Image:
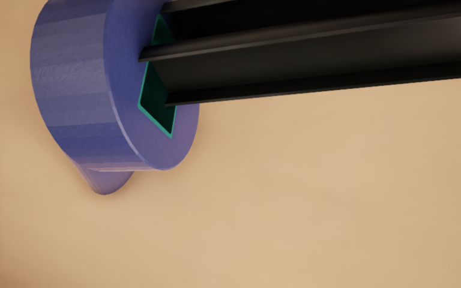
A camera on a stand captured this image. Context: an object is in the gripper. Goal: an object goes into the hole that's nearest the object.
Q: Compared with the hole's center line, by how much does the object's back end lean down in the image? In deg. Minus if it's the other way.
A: -0.8
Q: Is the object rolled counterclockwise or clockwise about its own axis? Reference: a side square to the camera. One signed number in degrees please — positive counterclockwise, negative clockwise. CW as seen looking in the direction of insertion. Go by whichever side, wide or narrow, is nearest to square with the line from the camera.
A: 34.8
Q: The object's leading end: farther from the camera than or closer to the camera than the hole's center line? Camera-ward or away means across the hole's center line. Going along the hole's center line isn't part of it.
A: Farther
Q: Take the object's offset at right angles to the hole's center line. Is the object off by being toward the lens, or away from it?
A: Away from the lens, 3.4 mm.
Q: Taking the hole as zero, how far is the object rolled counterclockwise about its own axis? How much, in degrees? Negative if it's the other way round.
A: -13.5
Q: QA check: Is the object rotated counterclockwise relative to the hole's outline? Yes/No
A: No
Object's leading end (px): [165, 52]
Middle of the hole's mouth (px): [164, 76]
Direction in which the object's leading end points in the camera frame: [-0.95, 0.05, 0.31]
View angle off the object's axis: 63.3 deg
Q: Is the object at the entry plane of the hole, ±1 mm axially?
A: Yes
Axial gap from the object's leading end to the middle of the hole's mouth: 0.4 mm
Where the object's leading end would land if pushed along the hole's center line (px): [164, 52]
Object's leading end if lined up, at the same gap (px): [165, 76]
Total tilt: 1.0 deg
